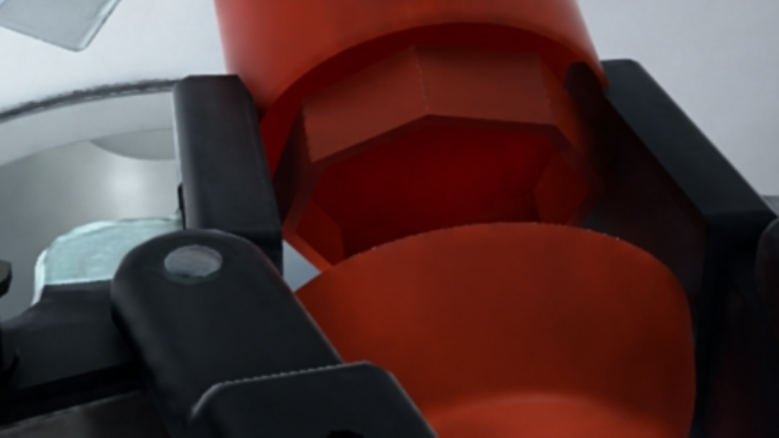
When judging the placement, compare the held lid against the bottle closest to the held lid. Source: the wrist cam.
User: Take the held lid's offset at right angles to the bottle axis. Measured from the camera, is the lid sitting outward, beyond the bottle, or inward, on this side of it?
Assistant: Inward
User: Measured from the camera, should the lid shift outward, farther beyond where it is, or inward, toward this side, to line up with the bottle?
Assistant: Outward
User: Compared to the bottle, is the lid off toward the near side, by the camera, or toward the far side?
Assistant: Toward the near side, 5.2 mm.
